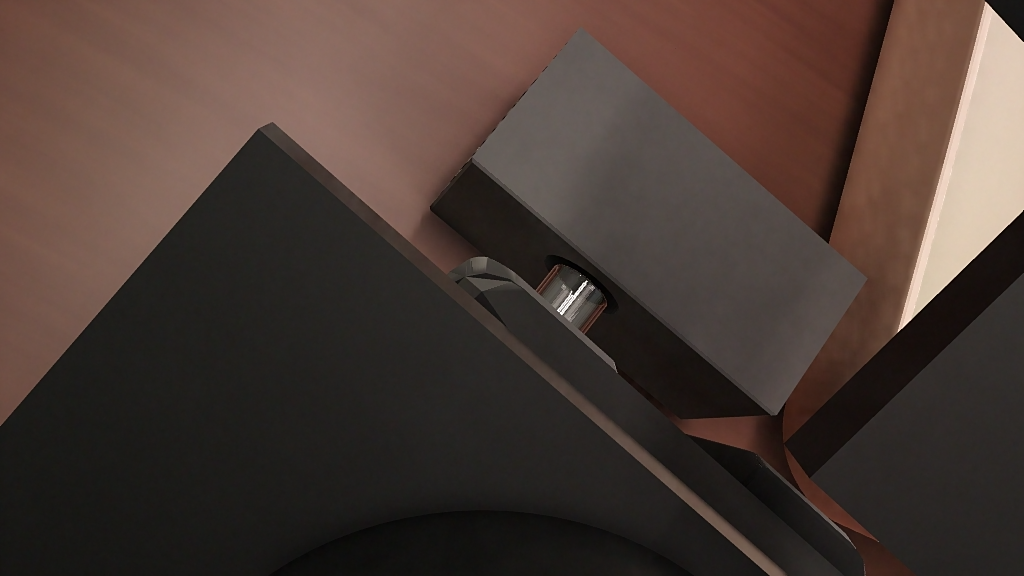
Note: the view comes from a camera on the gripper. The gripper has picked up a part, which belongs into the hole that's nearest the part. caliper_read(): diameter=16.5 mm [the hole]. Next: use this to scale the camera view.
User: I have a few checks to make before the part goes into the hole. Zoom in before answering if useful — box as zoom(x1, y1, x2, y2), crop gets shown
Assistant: zoom(500, 190, 650, 340)
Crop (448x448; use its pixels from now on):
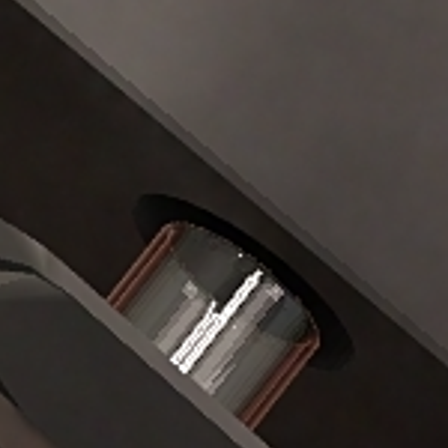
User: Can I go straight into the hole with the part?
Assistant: Yes. It's lined up and straight, so guide it straight in.
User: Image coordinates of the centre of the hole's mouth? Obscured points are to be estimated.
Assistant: (241, 283)
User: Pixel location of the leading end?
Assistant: (241, 285)
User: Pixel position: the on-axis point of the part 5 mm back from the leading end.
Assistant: (192, 347)
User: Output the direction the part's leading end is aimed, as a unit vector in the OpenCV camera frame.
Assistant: [0.61, -0.75, 0.26]
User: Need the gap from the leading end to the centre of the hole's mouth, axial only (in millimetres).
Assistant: 0.2 mm
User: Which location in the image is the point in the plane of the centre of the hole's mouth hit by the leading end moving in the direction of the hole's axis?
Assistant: (243, 283)
